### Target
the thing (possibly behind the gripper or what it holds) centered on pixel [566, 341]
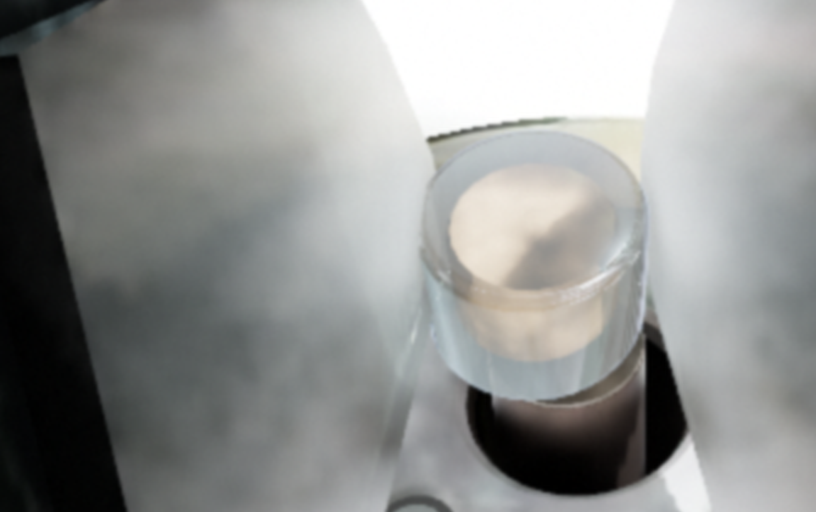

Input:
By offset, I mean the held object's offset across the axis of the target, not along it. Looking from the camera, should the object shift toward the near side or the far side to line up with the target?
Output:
Near side

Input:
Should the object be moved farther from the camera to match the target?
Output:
No

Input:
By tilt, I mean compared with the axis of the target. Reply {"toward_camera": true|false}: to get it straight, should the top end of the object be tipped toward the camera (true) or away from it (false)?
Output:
{"toward_camera": false}

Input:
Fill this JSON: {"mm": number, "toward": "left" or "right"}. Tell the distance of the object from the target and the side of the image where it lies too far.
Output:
{"mm": 3.0, "toward": "left"}

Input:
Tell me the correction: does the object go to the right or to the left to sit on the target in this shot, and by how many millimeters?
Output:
To the right, 3.0 millimeters
